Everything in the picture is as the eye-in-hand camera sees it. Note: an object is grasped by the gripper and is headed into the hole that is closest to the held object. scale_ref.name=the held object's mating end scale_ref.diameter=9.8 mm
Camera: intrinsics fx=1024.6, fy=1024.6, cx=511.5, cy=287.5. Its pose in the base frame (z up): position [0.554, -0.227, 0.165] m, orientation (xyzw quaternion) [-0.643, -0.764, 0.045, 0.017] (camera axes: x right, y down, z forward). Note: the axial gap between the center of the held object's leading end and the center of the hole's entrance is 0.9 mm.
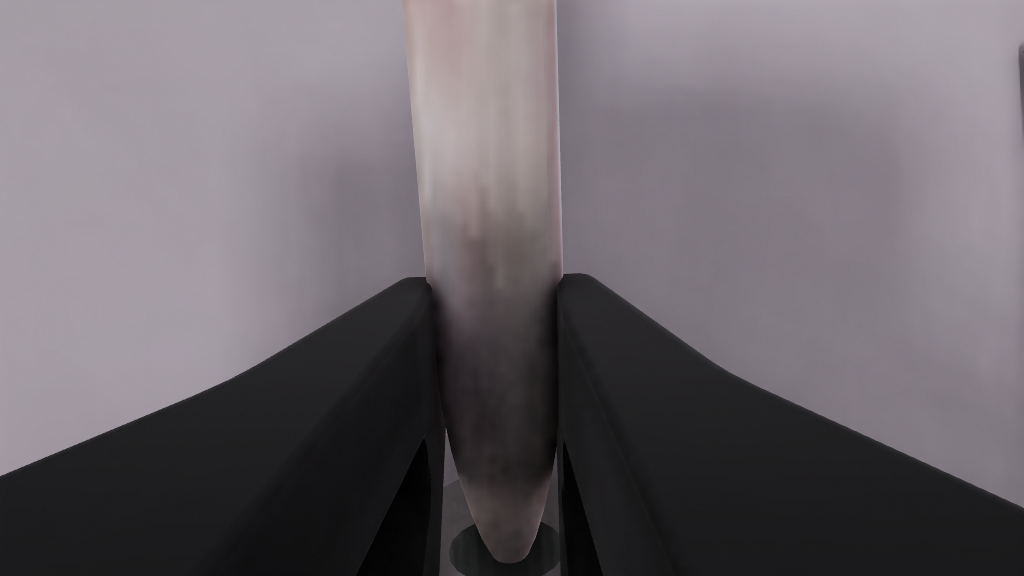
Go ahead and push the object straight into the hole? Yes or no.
No. Swing the object's tail end 4° away from the camera, pivoting on its leading end. Shift the object 1.7 mm away from the camera. Then guide it straight in.

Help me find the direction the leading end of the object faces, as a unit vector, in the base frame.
[0.85, 0.18, -0.50]

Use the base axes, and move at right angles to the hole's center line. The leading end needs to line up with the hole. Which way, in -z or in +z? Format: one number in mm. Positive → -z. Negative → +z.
1.6

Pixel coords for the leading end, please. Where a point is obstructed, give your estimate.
[509, 551]

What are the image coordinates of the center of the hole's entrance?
[506, 548]

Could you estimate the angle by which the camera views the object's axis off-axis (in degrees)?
51

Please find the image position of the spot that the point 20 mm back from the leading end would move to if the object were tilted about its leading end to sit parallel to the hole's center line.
[497, 349]

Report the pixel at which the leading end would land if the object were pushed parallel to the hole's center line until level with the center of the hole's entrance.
[510, 559]
